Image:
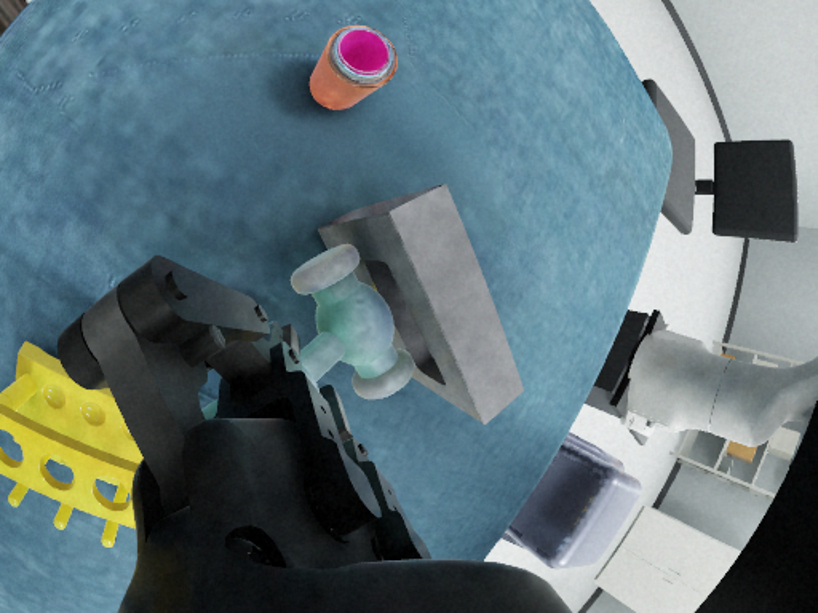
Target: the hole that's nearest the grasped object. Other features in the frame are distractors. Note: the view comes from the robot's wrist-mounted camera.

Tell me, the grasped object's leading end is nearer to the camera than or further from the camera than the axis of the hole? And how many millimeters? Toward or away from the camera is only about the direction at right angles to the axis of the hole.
Hard to tell from this view: probably between 6 mm nearer and 6 mm further. I'd look again from closer, or from another side.
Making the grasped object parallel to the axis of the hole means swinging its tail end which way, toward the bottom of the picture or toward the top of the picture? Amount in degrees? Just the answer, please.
Up, 9°
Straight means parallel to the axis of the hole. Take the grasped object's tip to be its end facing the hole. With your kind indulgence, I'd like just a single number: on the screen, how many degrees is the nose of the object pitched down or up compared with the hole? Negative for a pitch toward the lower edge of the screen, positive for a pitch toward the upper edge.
+9°
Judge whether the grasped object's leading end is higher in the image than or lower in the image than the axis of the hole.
Higher
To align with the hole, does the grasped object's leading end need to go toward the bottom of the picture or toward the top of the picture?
Down
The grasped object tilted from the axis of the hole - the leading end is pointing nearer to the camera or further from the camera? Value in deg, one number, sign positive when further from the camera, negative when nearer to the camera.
23
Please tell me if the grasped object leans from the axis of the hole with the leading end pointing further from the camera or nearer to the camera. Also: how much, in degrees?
Further, 23°
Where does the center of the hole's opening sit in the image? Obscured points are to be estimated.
[405, 324]
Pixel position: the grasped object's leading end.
[377, 304]
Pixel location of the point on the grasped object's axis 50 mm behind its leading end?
[311, 363]
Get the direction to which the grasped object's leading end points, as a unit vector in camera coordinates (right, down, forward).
[0.53, -0.53, 0.66]
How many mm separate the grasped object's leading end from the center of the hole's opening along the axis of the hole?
7 mm
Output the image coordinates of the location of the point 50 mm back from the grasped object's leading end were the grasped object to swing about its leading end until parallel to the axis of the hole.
[294, 356]
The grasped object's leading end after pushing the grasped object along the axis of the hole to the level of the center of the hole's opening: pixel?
[387, 297]
